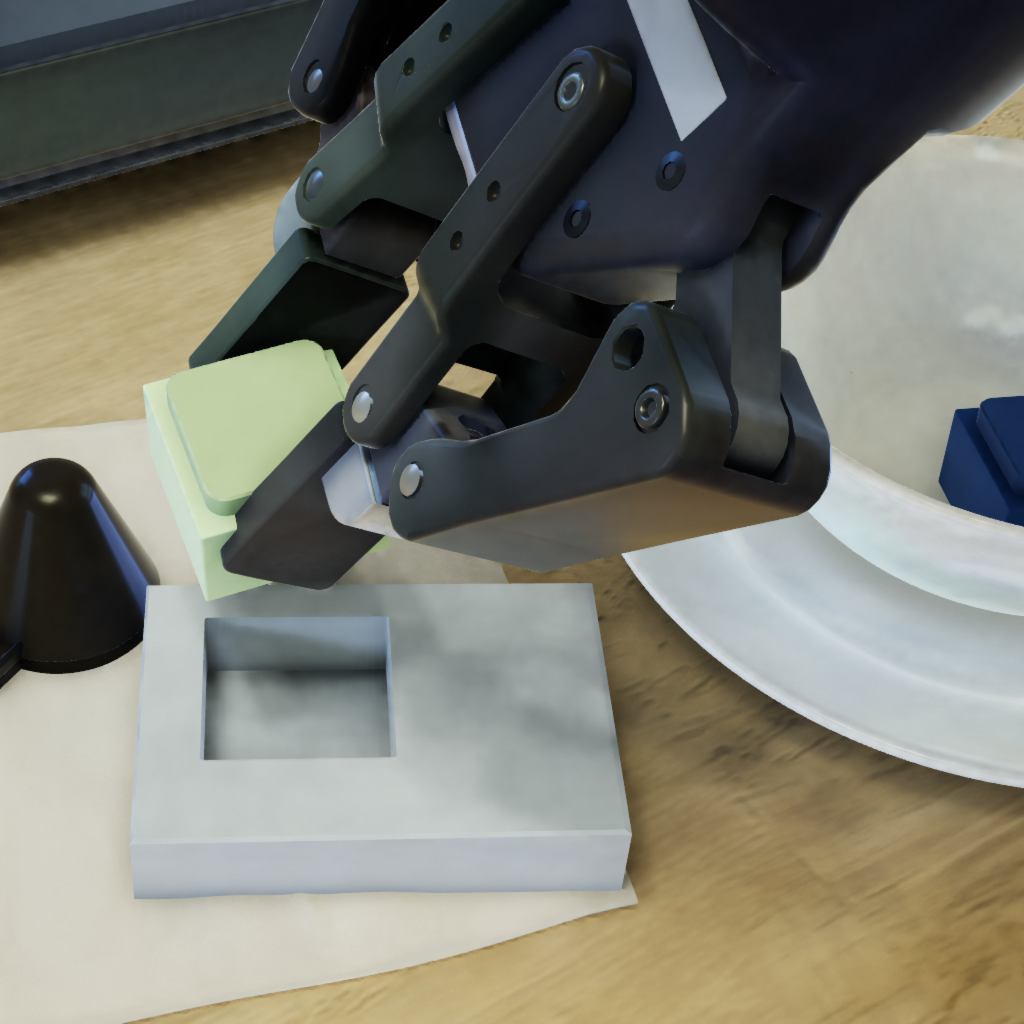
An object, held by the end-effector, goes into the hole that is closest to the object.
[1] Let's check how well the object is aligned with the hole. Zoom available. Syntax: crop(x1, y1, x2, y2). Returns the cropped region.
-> crop(40, 310, 650, 920)
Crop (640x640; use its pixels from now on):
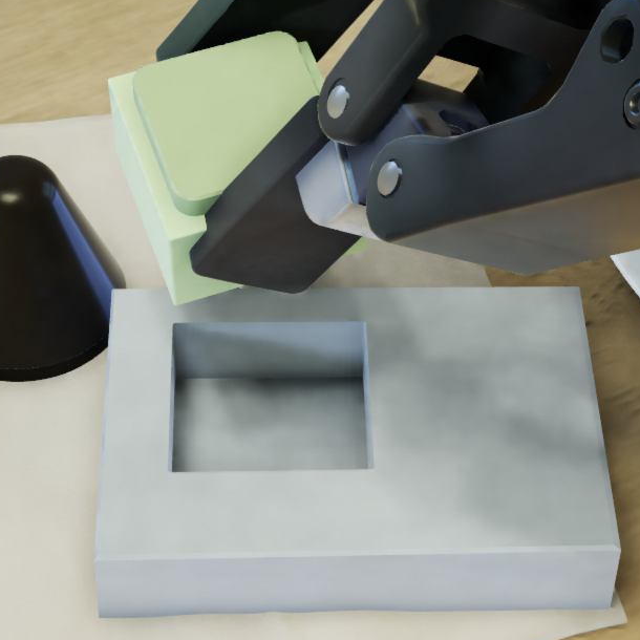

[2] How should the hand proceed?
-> Tilt the object's rear end 13° to the far side, pivoting on its leading end. Roll it 18° clockwise, as seen from its rear end. Shift the object 5 mm right and 13 mm to the near side. Then guide it straight in.

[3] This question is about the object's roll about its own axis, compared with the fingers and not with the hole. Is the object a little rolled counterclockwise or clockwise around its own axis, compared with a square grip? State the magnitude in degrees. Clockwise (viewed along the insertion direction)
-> Counterclockwise, 9°

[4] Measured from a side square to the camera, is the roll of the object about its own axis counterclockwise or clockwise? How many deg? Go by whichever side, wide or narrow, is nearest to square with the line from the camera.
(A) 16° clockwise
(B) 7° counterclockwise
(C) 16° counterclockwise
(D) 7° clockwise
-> C
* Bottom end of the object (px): (239, 198)
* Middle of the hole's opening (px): (270, 393)
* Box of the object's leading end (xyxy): [115, 98, 366, 307]
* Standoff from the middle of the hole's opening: 32 mm
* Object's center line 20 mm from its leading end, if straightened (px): (239, 104)
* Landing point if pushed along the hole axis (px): (240, 335)
